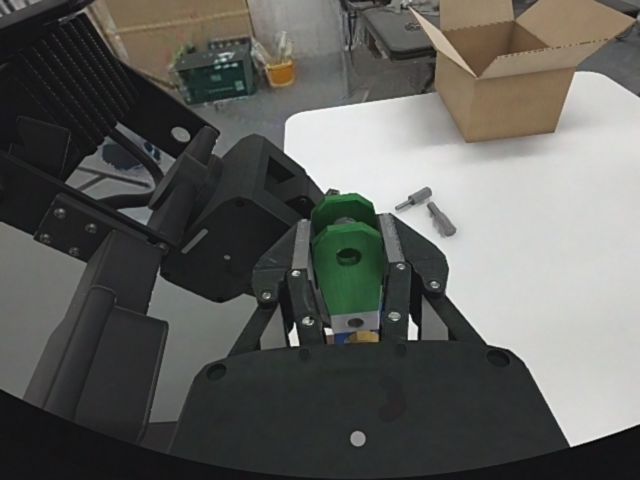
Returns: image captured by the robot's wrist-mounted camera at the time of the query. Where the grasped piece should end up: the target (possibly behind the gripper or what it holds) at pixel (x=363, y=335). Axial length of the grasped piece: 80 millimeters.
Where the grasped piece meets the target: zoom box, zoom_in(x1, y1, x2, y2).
zoom_in(300, 260, 420, 380)
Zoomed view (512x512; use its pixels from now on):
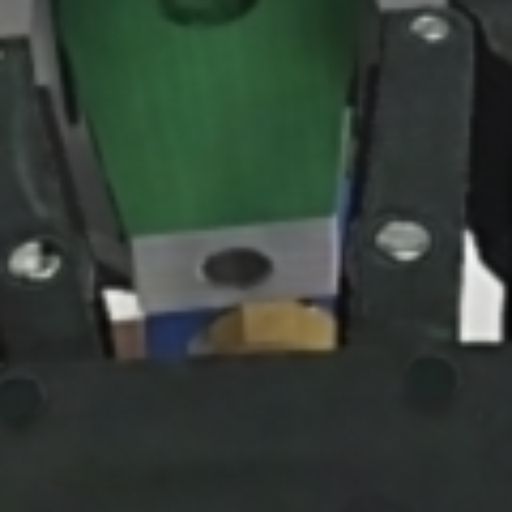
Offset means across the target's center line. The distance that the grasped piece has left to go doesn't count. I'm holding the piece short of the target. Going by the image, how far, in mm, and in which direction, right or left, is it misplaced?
4.1 mm, left
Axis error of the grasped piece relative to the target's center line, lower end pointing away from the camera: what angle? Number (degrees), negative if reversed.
0
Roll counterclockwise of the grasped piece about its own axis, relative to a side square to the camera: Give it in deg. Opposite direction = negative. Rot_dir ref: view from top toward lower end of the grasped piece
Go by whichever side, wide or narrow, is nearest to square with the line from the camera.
1
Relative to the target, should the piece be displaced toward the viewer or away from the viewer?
Away from the viewer
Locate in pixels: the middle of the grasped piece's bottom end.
[231, 243]
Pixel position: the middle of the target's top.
[269, 321]
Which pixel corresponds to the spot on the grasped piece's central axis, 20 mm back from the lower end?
[221, 154]
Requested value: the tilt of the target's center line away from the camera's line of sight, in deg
31
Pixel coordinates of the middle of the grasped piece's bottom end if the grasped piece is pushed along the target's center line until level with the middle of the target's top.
[243, 345]
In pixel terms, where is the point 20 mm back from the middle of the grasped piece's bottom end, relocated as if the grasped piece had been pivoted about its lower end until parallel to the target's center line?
[220, 153]
